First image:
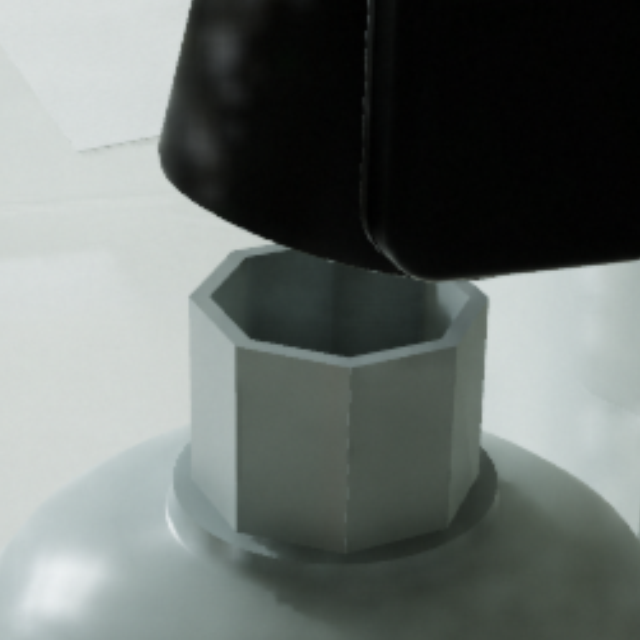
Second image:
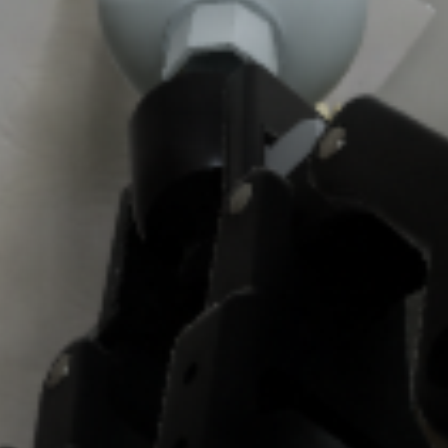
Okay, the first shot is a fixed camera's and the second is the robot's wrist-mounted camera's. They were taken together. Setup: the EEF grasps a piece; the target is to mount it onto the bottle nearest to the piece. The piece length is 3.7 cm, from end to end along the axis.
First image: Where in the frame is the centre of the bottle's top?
[341, 296]
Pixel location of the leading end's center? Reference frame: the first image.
[343, 211]
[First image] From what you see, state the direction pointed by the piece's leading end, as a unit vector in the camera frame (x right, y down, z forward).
[-0.31, 0.89, 0.33]
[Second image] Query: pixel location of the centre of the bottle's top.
[218, 93]
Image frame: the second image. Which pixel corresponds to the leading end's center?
[199, 126]
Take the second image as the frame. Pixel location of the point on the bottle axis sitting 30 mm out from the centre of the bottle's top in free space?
[205, 196]
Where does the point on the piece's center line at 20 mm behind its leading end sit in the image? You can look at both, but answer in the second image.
[214, 211]
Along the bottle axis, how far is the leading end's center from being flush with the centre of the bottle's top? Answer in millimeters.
8.7 mm
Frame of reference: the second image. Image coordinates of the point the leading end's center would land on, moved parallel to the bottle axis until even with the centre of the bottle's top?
[203, 99]
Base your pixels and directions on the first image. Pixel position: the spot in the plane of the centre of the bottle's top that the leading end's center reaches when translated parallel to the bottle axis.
[340, 317]
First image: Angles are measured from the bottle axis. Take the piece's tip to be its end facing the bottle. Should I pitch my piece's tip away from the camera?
Yes.
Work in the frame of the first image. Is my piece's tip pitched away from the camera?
No.
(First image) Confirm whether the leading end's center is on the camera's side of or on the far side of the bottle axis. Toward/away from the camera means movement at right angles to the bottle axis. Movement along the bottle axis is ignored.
camera's side
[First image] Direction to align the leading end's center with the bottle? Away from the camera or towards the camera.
away
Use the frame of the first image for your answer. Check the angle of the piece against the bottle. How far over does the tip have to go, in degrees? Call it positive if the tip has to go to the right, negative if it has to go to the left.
+13°
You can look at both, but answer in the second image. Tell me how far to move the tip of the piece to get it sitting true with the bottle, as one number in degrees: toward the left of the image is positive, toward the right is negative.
-14°
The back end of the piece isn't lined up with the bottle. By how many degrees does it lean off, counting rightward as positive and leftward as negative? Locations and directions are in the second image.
+14°
